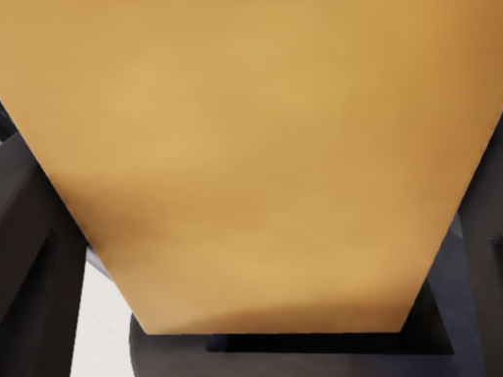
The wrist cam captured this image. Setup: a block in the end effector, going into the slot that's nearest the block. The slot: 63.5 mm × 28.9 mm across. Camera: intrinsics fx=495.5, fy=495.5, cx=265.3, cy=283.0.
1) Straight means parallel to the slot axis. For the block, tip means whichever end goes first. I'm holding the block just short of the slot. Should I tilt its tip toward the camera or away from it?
Toward the camera.
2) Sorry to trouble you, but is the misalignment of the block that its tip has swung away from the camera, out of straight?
Yes
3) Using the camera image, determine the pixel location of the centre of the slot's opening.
x=325, y=309
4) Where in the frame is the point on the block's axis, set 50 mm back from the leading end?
x=266, y=143
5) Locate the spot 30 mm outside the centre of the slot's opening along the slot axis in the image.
x=337, y=227
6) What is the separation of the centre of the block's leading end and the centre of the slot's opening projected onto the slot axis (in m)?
0.0100 m
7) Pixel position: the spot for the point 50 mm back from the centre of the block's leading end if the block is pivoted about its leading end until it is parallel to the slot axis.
x=274, y=104
